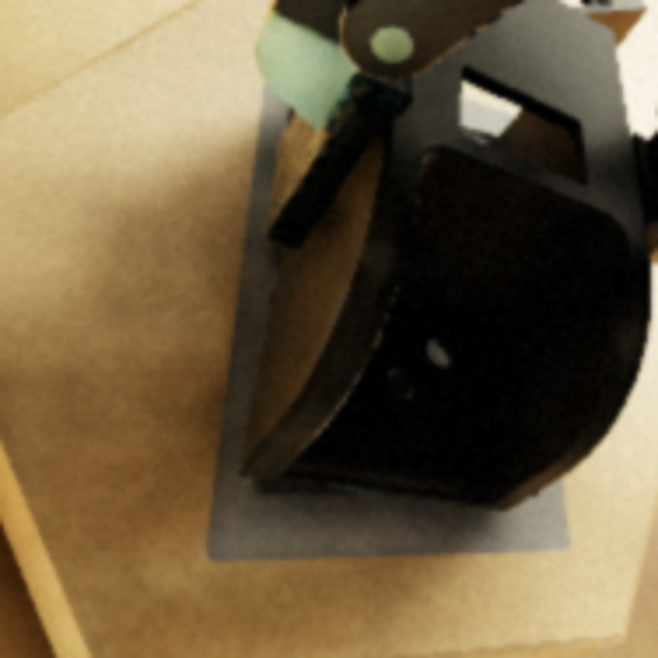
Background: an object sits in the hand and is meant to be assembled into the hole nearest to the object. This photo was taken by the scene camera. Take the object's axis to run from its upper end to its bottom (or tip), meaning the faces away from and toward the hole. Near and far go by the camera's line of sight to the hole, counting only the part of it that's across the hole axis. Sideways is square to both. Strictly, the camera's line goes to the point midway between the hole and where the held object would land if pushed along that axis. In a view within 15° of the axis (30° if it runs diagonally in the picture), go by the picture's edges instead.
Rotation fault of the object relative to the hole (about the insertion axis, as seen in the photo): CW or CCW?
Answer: CW
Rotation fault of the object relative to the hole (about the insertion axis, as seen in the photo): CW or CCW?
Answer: CW
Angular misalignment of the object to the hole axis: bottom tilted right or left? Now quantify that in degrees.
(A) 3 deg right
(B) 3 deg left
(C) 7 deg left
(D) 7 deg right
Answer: B
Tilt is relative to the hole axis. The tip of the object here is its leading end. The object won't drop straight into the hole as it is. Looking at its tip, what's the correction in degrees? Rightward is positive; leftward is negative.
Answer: +3°
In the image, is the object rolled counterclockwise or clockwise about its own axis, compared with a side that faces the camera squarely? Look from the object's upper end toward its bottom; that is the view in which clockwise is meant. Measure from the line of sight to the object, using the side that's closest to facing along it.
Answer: counterclockwise
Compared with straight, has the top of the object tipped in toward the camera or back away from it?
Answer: It has tipped 3 degrees back away from the camera.
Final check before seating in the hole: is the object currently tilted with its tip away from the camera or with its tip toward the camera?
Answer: It is tilted with its tip 3° toward the camera.
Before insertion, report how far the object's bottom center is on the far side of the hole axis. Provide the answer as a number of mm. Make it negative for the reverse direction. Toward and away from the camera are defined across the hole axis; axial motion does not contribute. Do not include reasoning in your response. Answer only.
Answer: -4.1
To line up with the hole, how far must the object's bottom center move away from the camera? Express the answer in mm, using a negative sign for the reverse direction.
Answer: 4.1
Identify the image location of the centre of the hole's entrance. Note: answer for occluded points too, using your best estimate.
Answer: (407, 270)
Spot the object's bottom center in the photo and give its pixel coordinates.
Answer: (403, 275)
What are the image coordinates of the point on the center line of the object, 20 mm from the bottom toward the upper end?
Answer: (457, 219)
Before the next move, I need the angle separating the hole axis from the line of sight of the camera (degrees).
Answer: 38
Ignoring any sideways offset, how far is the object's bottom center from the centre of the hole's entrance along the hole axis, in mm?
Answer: 3.2 mm
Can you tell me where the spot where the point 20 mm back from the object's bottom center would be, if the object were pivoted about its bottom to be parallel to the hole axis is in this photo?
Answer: (450, 218)
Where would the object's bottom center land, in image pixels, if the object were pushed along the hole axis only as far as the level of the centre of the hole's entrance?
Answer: (396, 283)
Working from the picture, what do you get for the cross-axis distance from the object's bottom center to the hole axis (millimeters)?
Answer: 4.1
